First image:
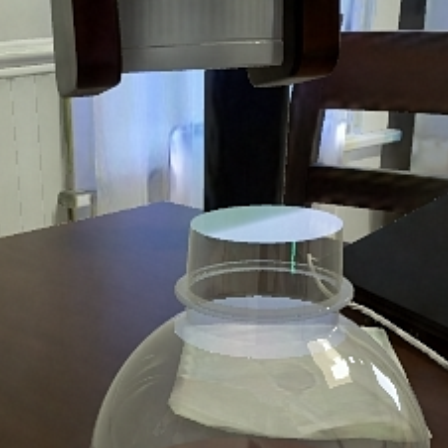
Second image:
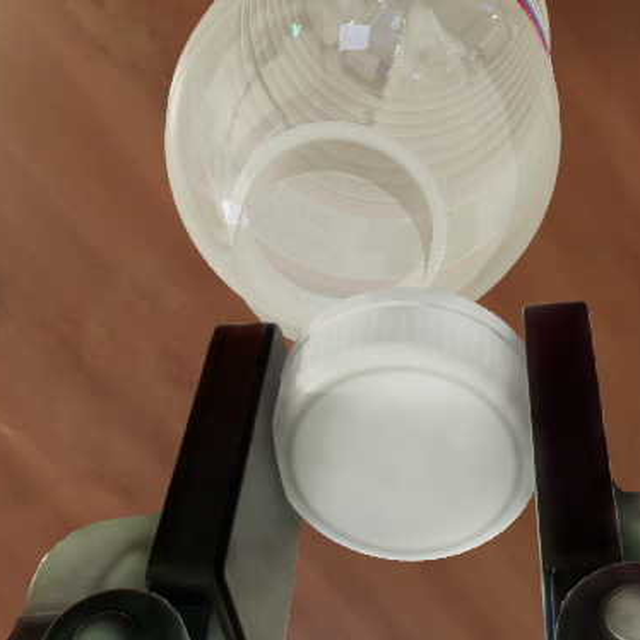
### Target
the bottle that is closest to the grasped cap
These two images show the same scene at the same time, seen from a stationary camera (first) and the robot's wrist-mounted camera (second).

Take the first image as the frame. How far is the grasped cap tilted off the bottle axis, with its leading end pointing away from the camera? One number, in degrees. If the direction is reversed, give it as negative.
-4
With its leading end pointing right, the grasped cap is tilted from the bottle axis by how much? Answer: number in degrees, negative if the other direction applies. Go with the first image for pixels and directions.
1
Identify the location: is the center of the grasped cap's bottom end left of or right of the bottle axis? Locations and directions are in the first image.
left
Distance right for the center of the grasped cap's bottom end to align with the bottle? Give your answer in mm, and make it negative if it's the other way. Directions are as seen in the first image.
13
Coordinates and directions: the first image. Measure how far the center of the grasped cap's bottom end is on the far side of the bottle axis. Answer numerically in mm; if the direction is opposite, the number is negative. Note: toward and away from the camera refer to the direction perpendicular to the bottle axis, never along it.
3
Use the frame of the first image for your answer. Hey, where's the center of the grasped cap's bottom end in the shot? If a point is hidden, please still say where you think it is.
(188, 69)
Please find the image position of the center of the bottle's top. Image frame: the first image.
(265, 222)
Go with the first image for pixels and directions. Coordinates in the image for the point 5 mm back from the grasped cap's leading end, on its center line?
(188, 34)
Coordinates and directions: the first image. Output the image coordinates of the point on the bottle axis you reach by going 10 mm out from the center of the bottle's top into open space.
(268, 160)
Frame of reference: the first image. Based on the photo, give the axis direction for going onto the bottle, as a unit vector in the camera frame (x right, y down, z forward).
[0.05, 0.90, 0.43]
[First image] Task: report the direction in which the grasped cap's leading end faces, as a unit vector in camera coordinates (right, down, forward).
[0.05, 0.93, 0.36]
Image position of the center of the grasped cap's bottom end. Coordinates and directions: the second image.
(410, 399)
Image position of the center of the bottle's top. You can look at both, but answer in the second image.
(327, 262)
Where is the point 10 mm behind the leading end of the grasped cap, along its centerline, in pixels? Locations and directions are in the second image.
(404, 454)
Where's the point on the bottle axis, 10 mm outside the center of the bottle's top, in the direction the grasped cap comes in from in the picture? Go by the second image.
(317, 297)
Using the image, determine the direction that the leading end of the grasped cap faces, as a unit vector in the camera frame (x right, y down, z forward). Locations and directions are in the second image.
[0.09, -0.53, 0.84]
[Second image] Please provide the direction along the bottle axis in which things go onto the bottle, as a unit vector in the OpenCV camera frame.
[0.09, -0.47, 0.88]
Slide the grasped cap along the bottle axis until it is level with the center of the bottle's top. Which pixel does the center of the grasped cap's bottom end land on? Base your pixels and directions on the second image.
(421, 304)
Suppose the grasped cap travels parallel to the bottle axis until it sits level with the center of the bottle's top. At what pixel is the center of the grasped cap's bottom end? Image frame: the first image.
(188, 218)
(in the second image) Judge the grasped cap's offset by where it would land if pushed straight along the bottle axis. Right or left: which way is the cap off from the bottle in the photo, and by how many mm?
Right, 13 mm
